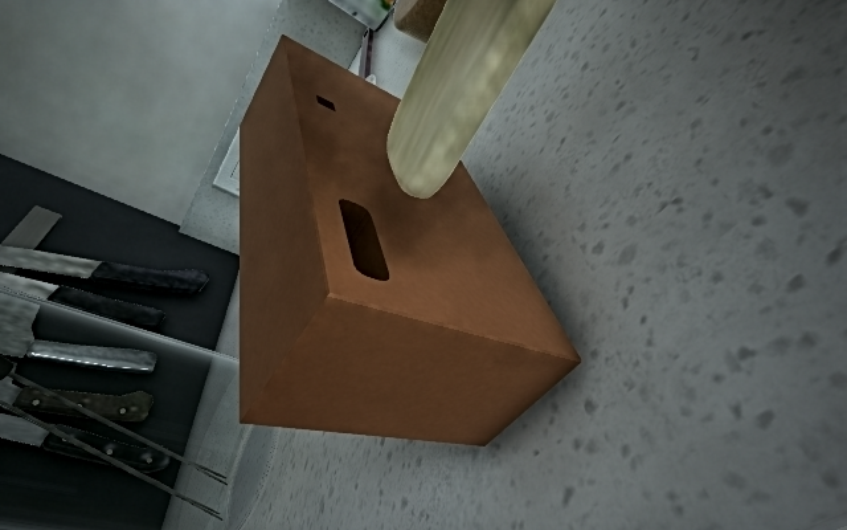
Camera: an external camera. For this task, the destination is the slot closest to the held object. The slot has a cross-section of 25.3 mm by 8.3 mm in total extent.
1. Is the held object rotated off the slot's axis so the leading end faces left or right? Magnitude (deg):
5 deg right
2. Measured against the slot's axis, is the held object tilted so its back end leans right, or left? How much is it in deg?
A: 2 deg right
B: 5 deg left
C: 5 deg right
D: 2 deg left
B
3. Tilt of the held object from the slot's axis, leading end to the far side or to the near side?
far side
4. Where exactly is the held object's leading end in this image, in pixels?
(401, 178)
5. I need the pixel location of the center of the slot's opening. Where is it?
(363, 237)
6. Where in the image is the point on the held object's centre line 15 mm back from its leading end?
(439, 110)
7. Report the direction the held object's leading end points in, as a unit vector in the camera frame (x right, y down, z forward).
[-0.46, 0.70, 0.55]
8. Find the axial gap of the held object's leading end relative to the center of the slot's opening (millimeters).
16.0
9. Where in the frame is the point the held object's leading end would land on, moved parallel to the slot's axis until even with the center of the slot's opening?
(360, 238)
